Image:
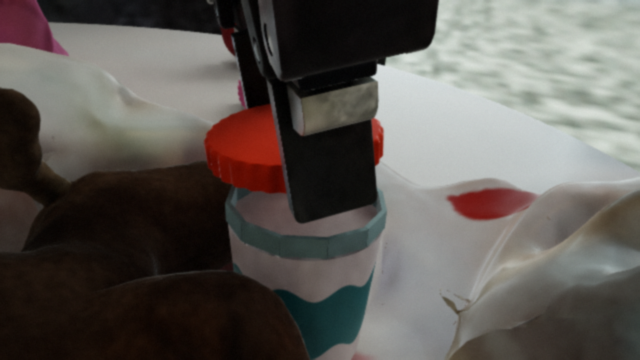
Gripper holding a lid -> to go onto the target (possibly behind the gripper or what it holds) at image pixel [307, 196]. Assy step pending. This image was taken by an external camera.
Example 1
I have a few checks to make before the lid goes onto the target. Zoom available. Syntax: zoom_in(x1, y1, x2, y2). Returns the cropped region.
zoom_in(160, 50, 440, 330)
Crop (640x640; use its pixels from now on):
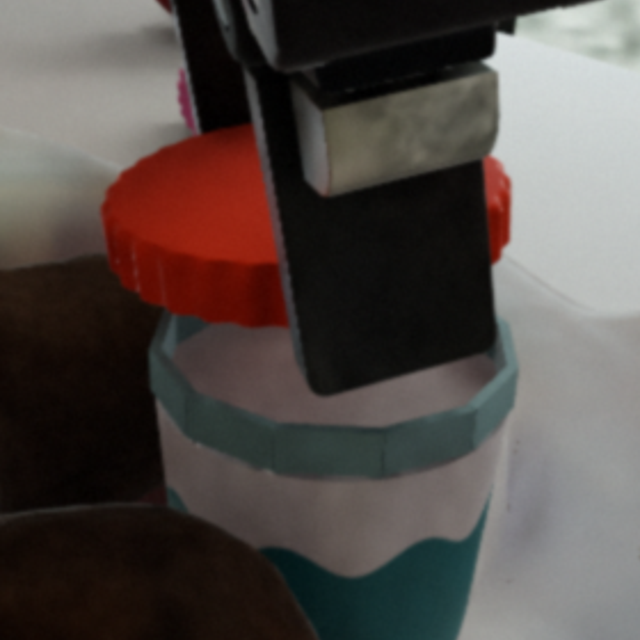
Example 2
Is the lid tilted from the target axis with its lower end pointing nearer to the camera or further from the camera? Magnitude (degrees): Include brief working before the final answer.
If it were straight, the lid would be seen about 67° from end-on
It's seen about 66° from end-on
Its tail end leans 67 - 66 = 1° nearer to the camera, so its lower end points further from the camera
=> 1° further
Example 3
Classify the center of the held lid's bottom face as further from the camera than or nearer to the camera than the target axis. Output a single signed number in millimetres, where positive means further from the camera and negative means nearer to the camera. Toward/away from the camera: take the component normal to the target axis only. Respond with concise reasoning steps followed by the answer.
Lower end at (310, 235), target at (336, 335)
Gap along the axis ≈ 8.7 mm
Pushed straight on, it lands at (308, 295)
Its miss has a component of 38.5 px further from the camera
Scale that way ≈ 3.47 px/mm
Offset = 38.5 / 3.47 = 11.1 mm
=> 11.1
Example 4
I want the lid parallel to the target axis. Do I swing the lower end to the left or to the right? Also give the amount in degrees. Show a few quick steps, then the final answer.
Lower end at (310, 235)
10 mm back along its center line: (305, 163)
If it were straight, that would be at (312, 162)
The difference has a component of 7.6 px to the left
At about 7.93 px/mm, that's 7.6 / 7.93 = 1.0 mm
Its tail end leans asin(1.0 / 10) = 6° that way, so its lower end points to the right
=> 6° left
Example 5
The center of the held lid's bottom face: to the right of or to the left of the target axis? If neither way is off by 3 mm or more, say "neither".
left
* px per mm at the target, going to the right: 8.0
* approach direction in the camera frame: [-0.05, 0.90, 0.43]
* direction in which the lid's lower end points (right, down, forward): [0.04, 0.89, 0.46]
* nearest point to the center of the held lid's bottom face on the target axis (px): (339, 271)
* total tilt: 6°
